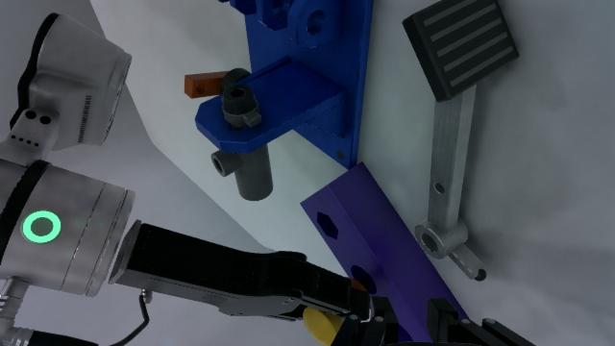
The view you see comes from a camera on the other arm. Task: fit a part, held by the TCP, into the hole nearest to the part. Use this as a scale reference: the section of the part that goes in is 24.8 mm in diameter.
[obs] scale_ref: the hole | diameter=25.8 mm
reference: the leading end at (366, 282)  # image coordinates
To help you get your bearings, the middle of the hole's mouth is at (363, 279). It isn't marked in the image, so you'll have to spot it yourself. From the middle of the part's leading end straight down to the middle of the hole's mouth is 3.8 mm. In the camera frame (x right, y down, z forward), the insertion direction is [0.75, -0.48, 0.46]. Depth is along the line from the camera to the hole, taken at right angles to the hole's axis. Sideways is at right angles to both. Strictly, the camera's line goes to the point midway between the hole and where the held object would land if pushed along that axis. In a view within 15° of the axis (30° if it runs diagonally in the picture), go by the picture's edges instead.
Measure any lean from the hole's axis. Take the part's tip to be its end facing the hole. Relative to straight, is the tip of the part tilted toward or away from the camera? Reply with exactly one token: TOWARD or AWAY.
AWAY
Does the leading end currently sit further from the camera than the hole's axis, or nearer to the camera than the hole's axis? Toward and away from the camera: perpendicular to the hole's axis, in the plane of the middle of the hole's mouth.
nearer
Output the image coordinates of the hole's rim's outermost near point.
(369, 274)
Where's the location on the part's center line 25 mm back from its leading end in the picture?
(344, 303)
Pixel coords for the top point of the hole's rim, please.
(351, 266)
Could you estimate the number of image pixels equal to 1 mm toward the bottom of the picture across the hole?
1.4
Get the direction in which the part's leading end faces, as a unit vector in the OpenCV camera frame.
[0.67, -0.38, 0.64]
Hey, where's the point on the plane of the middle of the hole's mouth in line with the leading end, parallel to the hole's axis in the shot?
(369, 279)
